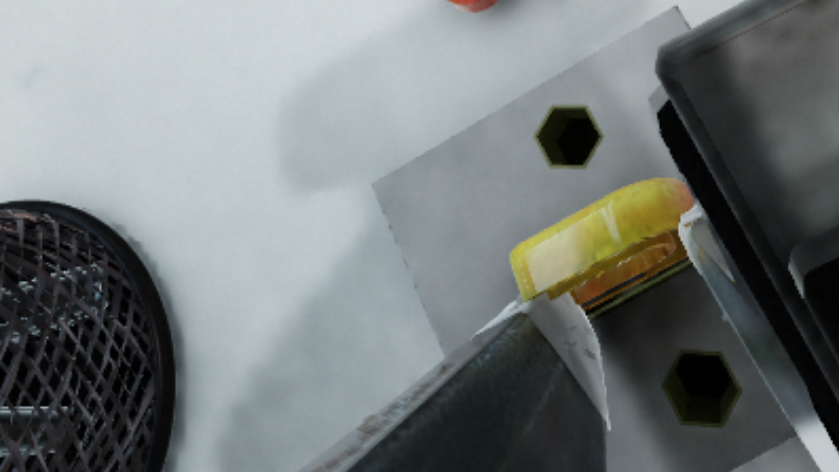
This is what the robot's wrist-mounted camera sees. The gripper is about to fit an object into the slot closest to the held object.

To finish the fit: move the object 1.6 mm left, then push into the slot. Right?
No. Tilt the object's back end 9.8 degrees right and 11.1 degrees toward the bottom of the picture, pivoting on its leading end. Then make that move, and push it straight in.
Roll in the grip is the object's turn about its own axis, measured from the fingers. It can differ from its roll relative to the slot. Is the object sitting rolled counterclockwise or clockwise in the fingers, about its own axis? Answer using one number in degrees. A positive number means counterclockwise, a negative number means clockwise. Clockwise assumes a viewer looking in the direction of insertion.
-0.5
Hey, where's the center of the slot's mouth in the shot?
(631, 255)
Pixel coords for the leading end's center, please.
(640, 254)
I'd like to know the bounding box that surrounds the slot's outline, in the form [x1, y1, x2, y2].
[537, 179, 728, 332]
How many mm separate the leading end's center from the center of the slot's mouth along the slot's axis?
Unclear when looking along the axis: roughly 0 to 5 mm. A side view would help.
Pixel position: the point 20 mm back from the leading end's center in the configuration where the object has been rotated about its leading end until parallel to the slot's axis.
(619, 266)
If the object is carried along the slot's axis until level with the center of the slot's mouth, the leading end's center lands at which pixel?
(641, 253)
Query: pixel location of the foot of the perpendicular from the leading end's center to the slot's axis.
(629, 256)
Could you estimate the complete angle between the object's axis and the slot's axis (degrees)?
14.9 degrees
